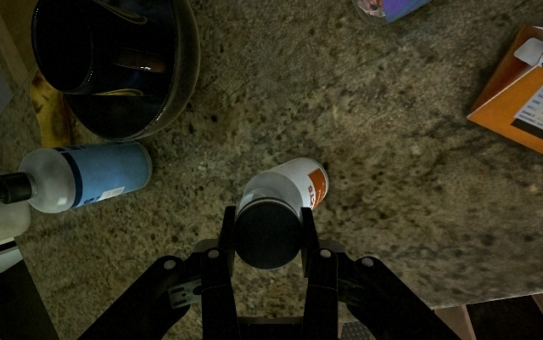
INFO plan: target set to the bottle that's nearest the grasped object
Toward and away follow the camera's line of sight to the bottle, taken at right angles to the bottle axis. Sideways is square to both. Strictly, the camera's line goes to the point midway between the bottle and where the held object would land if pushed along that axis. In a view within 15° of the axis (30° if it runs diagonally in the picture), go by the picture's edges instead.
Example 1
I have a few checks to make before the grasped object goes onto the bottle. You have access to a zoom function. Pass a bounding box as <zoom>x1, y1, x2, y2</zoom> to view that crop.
<zoom>210, 130, 350, 270</zoom>
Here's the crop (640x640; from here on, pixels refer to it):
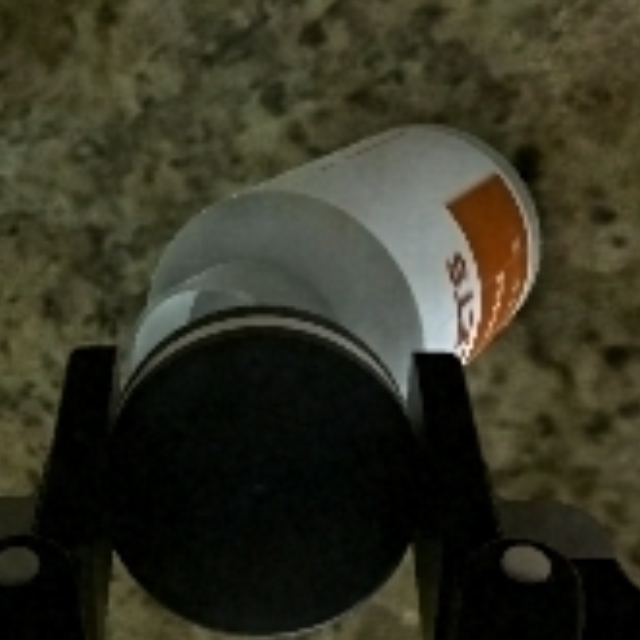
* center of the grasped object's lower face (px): (261, 448)
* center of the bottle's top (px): (214, 382)
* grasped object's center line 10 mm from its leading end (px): (262, 479)
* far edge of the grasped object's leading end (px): (155, 546)
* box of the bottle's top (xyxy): [125, 282, 308, 480]
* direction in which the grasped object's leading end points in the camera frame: [-0.02, -0.19, 0.98]
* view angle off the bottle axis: 34°
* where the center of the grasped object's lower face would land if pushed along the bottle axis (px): (322, 397)
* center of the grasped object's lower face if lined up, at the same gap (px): (145, 430)
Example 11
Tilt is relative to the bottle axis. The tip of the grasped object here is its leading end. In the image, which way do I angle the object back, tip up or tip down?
Tip down
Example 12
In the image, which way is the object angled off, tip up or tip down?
Tip up
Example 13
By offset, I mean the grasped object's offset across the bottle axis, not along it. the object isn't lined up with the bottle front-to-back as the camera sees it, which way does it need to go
back, away from the camera
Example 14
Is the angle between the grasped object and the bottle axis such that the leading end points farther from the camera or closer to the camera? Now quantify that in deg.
farther, 21°
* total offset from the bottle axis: 17.9 mm
